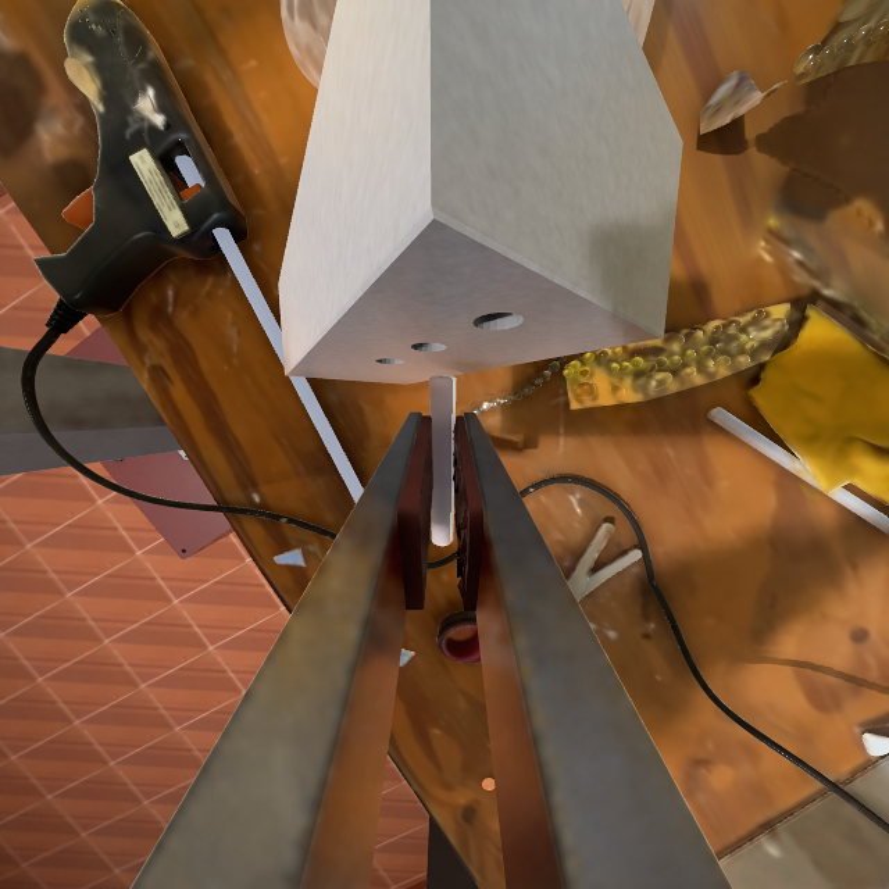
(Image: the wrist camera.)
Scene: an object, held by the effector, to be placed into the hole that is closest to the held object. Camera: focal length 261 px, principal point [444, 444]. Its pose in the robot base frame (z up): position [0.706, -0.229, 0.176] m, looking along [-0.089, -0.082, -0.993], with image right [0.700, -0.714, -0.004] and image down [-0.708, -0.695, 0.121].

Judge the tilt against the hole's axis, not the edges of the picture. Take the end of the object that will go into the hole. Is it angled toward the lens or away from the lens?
Toward the lens

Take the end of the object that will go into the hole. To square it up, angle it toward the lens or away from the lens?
Away from the lens

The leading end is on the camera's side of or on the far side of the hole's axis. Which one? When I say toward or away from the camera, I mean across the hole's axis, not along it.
Far side

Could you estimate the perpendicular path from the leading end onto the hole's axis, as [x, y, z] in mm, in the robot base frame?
[-2.5, 2.5, 3.2]

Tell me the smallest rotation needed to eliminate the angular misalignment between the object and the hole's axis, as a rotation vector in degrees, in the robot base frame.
[-8, 9, 0]

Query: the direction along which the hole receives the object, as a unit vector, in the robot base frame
[0.71, 0.70, 0.00]
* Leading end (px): [442, 376]
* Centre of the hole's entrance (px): [428, 347]
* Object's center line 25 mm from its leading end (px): [442, 461]
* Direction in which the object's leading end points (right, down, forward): [0.00, -0.95, -0.32]
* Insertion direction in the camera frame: [0.00, -0.99, -0.12]
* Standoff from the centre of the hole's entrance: 6.8 mm
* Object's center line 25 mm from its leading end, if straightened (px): [442, 467]
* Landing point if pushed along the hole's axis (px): [442, 350]
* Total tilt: 12 degrees
